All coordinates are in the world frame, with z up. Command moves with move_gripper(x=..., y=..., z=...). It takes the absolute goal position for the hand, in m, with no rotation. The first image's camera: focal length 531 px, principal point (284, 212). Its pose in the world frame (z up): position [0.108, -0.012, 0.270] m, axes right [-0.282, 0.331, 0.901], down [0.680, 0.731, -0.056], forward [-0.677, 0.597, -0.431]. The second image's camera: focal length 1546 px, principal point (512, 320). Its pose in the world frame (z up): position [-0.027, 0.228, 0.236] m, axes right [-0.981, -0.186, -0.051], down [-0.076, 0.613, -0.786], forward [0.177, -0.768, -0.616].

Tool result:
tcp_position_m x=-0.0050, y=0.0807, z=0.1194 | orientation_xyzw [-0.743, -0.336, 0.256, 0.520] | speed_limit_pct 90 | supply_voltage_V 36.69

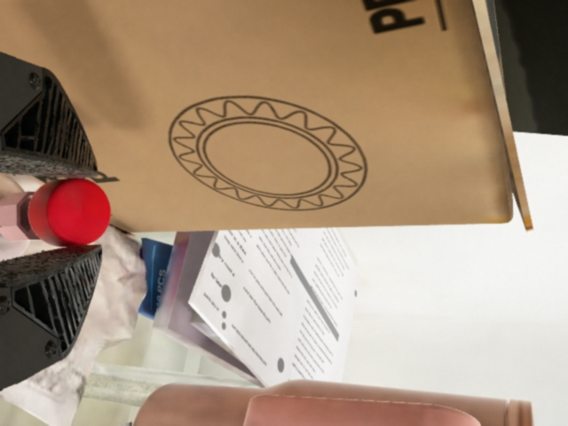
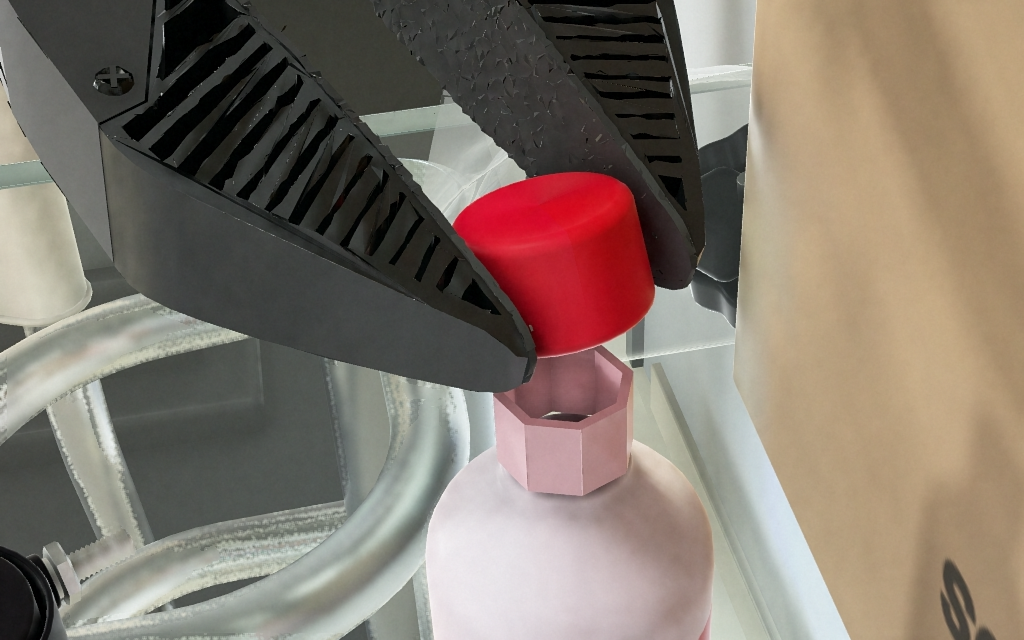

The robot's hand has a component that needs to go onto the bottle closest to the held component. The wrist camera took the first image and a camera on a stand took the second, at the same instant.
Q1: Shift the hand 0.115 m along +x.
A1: move_gripper(x=0.1100, y=0.0807, z=0.1194)
